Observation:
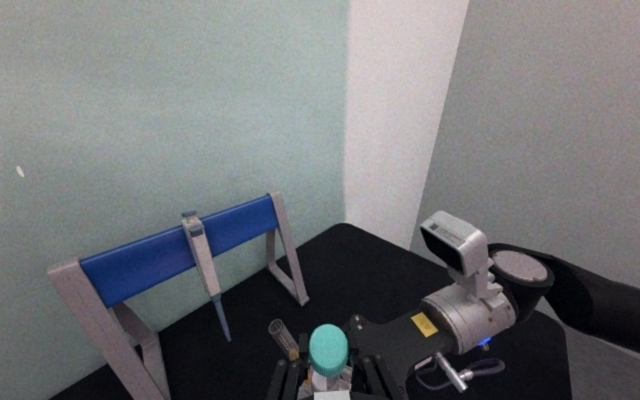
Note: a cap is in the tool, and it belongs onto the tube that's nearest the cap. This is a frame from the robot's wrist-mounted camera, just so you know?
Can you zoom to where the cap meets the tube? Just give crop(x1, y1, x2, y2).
crop(270, 290, 380, 400)
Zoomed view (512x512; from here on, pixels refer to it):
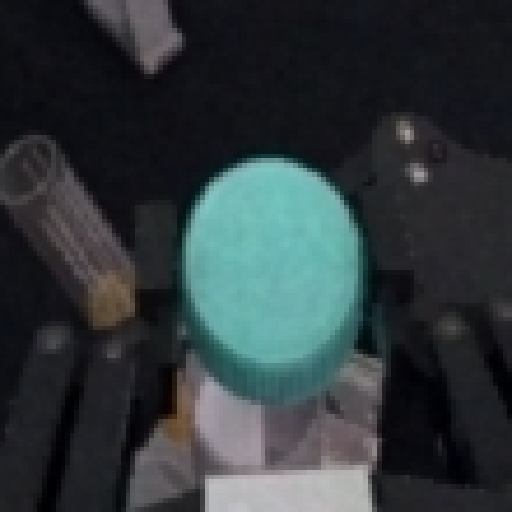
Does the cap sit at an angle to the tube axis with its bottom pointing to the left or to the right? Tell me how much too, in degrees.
0 deg
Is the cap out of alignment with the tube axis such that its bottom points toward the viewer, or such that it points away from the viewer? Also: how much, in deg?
6 deg away
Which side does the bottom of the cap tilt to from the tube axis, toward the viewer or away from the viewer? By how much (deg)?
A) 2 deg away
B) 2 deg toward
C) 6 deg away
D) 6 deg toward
C
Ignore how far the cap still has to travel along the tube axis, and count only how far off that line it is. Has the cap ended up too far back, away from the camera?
Yes
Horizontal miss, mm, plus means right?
3.4 mm
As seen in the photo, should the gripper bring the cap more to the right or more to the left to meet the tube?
It should bring it more to the left.
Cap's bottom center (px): (270, 286)
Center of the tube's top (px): (254, 380)
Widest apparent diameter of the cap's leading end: 221 px
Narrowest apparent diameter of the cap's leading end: 182 px
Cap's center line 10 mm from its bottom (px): (271, 263)
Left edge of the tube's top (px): (183, 380)
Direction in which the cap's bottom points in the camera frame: [0.01, 0.85, 0.53]
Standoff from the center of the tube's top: 29.2 mm
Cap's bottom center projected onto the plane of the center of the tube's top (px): (270, 365)
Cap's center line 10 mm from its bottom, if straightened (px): (270, 257)
